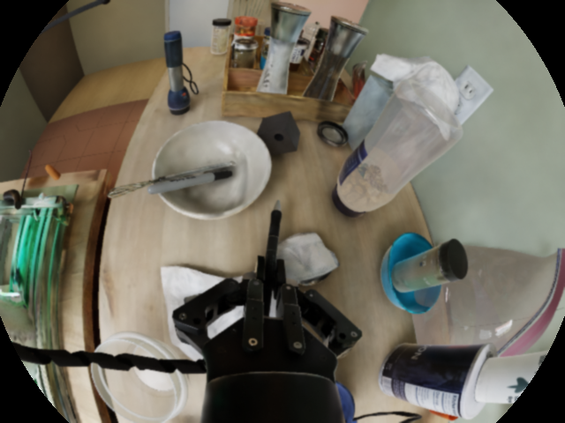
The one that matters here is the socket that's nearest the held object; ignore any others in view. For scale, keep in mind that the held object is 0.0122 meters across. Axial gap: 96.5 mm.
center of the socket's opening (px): (278, 137)
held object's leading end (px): (278, 200)
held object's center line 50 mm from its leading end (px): (272, 242)
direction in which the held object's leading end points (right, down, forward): [0.11, -0.87, 0.47]
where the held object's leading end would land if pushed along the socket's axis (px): (291, 142)

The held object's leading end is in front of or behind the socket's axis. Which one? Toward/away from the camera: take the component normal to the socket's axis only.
behind

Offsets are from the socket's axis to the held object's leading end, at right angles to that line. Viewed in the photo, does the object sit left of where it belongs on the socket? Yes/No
No

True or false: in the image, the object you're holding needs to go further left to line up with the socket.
True

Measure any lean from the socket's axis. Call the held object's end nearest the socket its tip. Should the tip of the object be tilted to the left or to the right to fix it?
The tip should be tilted to the right.
